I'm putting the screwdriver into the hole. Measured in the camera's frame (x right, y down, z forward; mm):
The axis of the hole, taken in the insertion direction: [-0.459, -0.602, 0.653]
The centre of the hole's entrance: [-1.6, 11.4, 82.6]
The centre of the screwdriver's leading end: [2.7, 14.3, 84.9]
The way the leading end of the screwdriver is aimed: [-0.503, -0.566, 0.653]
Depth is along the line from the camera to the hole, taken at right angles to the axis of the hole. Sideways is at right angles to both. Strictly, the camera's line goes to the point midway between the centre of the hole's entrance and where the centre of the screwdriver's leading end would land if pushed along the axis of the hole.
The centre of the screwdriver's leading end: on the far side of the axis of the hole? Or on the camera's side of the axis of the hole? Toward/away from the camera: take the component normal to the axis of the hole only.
Far side
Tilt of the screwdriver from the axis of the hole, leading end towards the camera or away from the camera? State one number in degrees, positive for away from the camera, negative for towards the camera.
0
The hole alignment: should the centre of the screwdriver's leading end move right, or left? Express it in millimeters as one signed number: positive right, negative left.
-2.2
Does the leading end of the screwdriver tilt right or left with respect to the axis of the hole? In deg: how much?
Left, 3°
